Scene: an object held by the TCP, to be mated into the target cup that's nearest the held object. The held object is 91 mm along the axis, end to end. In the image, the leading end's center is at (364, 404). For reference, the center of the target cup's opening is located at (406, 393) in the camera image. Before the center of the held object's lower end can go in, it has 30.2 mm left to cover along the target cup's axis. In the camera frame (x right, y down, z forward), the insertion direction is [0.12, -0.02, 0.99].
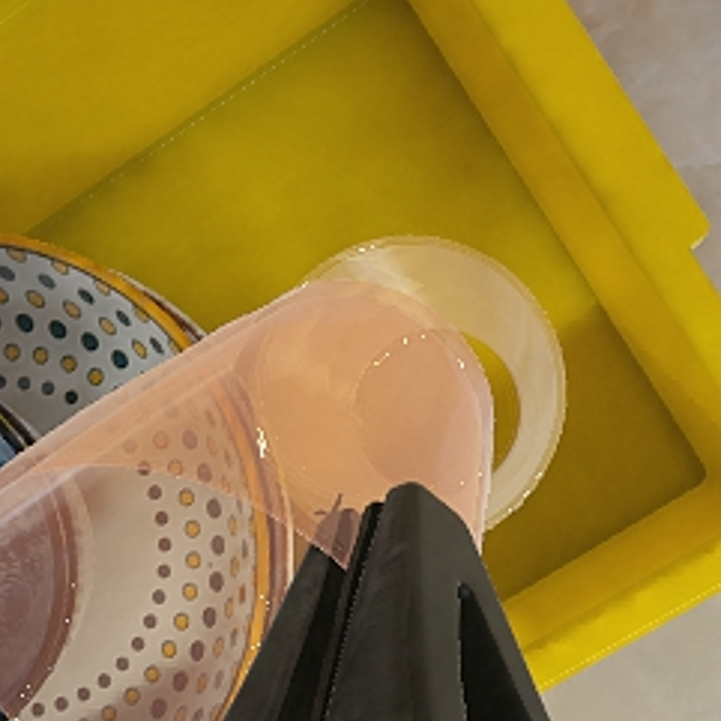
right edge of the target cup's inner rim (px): (558, 392)
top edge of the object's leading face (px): (336, 277)
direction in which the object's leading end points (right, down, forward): [0.26, -0.55, 0.79]
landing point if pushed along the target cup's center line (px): (384, 412)

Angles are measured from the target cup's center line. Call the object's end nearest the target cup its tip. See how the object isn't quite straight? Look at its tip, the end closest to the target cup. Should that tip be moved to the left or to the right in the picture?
Left

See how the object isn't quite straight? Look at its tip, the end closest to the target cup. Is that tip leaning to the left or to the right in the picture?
Right

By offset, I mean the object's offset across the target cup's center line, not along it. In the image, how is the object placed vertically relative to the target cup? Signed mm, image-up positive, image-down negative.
-4.8 mm

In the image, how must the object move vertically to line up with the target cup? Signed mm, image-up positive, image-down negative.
+4.8 mm

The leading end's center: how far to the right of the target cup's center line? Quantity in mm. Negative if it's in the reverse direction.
-5.7

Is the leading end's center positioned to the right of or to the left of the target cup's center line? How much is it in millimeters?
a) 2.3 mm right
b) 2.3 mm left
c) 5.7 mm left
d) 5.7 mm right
c

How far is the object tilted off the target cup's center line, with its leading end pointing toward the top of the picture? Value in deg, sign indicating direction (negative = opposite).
32

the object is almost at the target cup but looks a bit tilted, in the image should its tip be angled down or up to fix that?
its tip should be angled down.
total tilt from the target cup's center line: 34°
